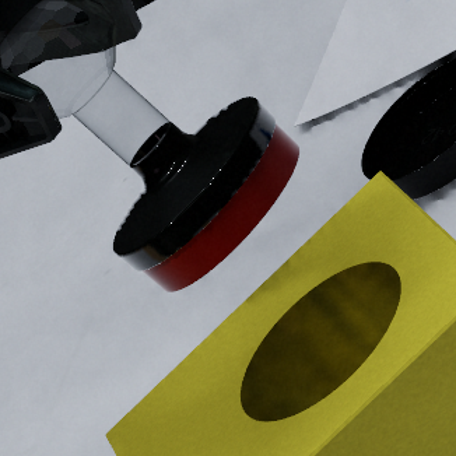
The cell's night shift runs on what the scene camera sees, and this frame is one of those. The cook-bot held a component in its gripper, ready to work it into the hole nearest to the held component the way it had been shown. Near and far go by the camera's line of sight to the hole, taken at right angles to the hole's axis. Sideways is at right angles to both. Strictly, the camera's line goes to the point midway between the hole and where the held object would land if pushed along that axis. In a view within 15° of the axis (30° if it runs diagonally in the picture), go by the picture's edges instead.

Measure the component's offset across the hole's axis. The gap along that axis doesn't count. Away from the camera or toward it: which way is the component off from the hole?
away
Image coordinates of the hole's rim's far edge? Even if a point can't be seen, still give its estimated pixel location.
(289, 309)
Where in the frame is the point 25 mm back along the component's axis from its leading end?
(157, 150)
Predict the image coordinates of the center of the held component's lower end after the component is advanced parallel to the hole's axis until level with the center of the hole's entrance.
(330, 318)
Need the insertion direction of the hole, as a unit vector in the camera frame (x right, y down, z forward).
[0.64, 0.65, 0.42]
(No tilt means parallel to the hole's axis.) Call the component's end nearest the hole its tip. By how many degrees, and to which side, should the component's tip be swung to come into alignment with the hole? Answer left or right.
3 degrees, left
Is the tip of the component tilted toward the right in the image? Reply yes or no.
yes
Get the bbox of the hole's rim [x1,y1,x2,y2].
[240, 262, 400, 421]
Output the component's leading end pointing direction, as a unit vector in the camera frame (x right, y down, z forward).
[0.71, 0.64, 0.29]
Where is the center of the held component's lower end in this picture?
(230, 216)
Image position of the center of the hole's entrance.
(319, 340)
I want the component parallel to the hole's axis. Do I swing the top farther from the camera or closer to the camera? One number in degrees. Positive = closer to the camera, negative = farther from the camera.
8
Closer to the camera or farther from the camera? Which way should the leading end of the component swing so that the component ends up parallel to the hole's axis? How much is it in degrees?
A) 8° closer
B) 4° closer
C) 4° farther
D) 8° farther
D
